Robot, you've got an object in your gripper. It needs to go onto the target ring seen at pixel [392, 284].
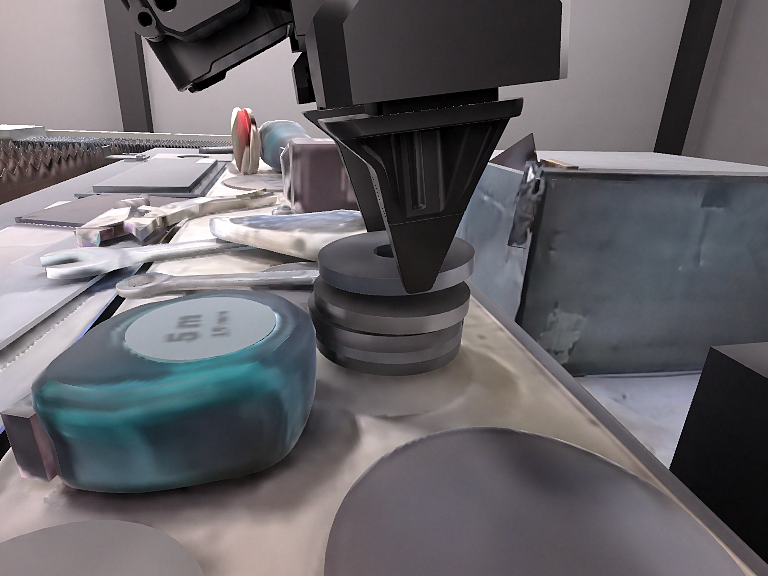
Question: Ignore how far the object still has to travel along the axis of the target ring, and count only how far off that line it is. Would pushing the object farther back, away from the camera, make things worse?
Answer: Yes

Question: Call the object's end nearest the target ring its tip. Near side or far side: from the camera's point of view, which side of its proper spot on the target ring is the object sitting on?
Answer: Far side

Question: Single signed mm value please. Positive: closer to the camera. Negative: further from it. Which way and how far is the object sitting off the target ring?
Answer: -5.9

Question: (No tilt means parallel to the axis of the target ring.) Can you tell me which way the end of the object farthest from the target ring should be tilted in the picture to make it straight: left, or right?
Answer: Right

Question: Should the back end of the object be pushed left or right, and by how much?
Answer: Right, 5°

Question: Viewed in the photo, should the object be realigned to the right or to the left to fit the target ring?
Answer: Left

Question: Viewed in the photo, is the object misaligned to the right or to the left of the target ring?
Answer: Right

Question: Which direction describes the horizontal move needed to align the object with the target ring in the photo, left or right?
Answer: Left
